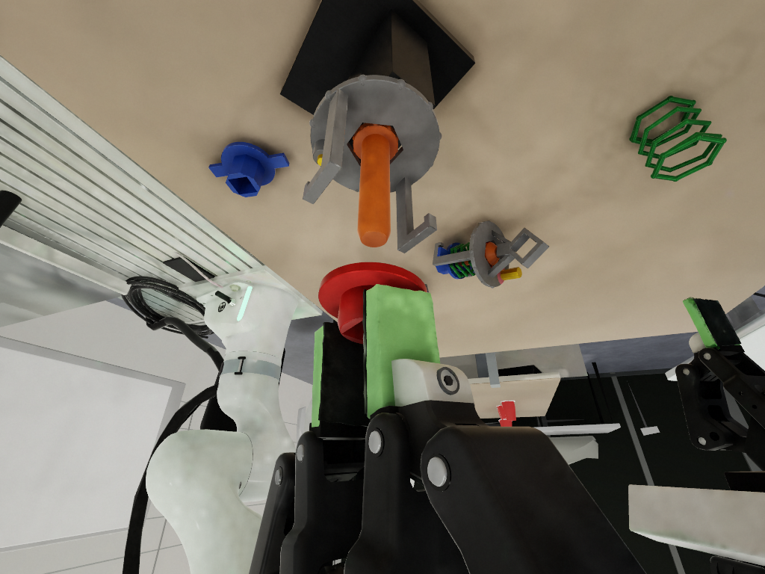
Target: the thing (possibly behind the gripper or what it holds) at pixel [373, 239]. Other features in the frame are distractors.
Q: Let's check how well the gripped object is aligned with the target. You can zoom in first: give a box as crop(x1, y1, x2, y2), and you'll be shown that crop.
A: crop(270, 180, 460, 370)
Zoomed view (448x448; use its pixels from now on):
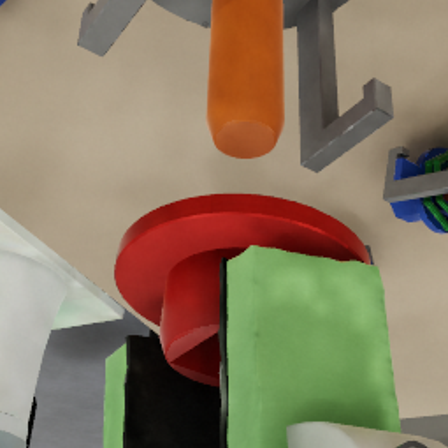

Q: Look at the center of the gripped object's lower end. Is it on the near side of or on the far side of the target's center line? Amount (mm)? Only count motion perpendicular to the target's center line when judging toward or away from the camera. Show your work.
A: Leading end at (244, 268), target at (244, 140)
Gap along the axis ≈ 25.1 mm
Pushed straight on, it lands at (246, 141)
Its miss has a component of 0.8 px to the far side
Scale that way ≈ 3.52 px/mm
Offset = 0.8 / 3.52 = 0.2 mm
=> far side, 0.2 mm

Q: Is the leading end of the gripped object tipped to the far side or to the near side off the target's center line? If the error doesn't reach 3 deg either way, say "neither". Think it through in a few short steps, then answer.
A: If it were straight, the gripped object would be seen about 62° from end-on
It's seen about 58° from end-on
Its back end leans 62 - 58 = 4° to the near side, so its leading end points to the far side
=> far side

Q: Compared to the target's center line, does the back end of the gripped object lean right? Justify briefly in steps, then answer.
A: Leading end at (244, 268)
10 mm back along its center line: (240, 324)
If it were straight, that would be at (243, 326)
The difference has a component of 2.6 px left
At about 6.57 px/mm, that's 2.6 / 6.57 = 0.4 mm
Its back end leans asin(0.4 / 10) = 2° that way, so its leading end points right
=> no

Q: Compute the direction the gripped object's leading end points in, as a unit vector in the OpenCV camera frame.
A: [0.04, -0.83, 0.55]

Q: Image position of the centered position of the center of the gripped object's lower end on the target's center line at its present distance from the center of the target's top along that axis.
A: (242, 267)
